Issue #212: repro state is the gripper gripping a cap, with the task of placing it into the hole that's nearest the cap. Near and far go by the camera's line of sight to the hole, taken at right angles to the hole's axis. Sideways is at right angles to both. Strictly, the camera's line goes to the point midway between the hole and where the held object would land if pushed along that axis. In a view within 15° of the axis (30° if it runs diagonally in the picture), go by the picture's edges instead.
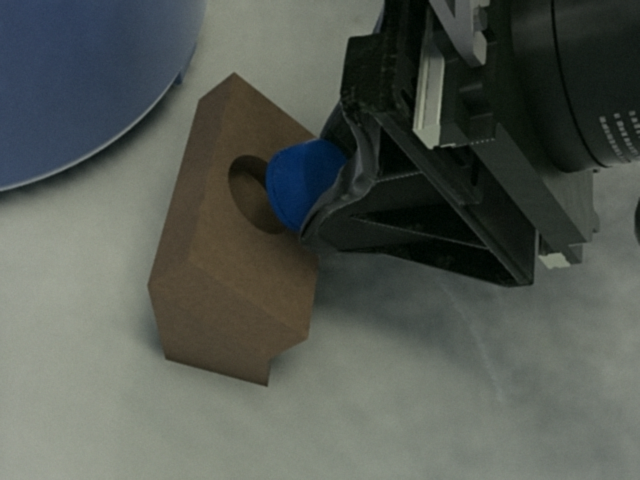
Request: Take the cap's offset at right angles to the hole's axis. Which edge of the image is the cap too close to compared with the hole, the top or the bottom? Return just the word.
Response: bottom

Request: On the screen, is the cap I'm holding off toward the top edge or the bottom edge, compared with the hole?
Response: bottom
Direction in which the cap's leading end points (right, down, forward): [-0.76, 0.20, 0.61]
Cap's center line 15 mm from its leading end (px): (329, 180)
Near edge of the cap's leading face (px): (271, 205)
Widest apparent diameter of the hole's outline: 89 px
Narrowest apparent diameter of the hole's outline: 54 px

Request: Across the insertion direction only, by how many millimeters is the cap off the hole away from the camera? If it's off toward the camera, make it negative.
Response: +5 mm
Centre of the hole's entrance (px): (262, 194)
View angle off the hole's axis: 52°
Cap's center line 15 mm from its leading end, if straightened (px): (325, 170)
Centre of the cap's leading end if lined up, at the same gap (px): (279, 182)
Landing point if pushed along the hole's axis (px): (277, 202)
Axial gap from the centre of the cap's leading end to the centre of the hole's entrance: 9 mm

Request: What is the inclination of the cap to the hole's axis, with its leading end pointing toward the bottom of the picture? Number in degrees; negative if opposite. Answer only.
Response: -12

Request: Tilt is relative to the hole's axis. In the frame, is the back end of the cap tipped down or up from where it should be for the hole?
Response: down
